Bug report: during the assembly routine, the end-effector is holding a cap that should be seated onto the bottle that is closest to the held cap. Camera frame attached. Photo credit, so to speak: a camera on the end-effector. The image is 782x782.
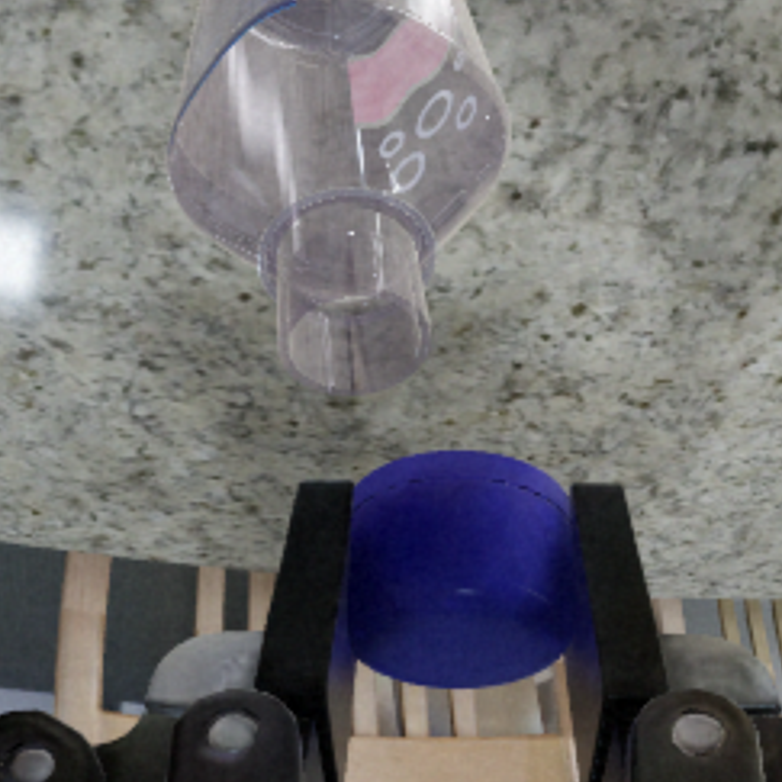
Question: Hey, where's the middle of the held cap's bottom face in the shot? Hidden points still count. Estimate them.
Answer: (458, 516)
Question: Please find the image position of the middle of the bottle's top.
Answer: (354, 345)
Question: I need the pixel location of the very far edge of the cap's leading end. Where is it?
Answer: (461, 571)
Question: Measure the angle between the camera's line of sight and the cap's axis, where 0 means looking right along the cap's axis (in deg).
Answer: 57
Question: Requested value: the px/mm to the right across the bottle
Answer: 6.1
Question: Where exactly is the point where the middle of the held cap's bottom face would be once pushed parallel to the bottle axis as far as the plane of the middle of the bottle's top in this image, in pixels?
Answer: (423, 315)
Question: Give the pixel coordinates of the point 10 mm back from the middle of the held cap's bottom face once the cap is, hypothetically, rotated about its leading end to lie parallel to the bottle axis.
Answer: (469, 582)
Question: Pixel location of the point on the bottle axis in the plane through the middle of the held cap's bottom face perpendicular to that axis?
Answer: (375, 546)
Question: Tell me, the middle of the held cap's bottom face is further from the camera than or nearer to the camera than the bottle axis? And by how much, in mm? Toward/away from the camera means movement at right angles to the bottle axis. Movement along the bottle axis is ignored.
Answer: 4.7 mm nearer
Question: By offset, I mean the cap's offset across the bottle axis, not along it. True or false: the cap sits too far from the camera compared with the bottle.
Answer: False
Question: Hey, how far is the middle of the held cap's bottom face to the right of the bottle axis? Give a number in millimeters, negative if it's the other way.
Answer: 11.6
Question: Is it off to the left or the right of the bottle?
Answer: right
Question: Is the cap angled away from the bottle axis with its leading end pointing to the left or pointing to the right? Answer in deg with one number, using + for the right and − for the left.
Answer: 9
